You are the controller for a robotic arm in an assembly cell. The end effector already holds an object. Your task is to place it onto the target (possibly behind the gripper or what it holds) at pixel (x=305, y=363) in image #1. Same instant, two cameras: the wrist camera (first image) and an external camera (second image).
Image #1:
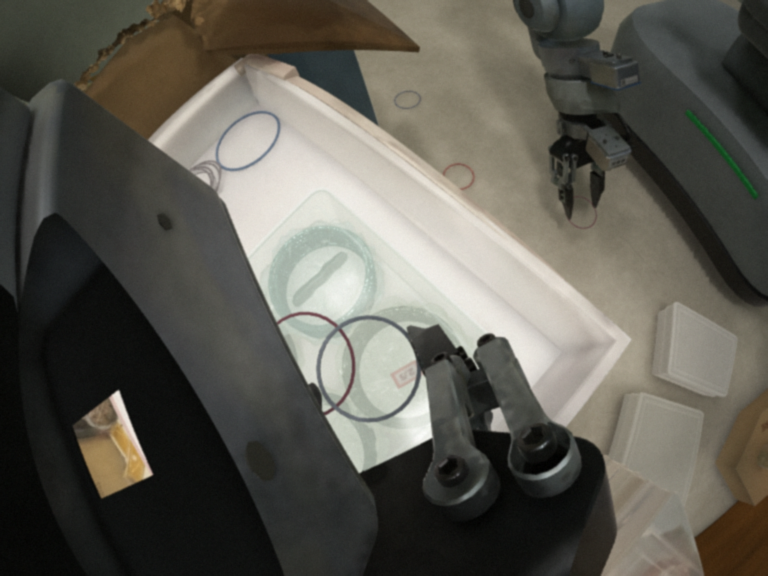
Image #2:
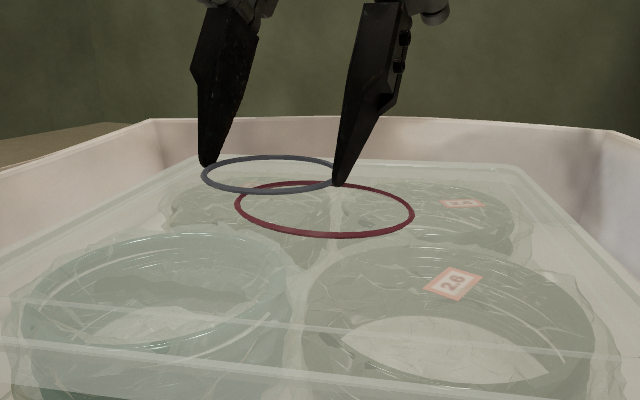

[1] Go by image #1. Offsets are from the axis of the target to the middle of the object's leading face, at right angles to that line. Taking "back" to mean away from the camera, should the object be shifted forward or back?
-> back
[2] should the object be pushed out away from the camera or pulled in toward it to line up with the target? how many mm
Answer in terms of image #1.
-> pushed out away from the camera, 32.7 mm
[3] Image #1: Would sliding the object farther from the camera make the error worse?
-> No
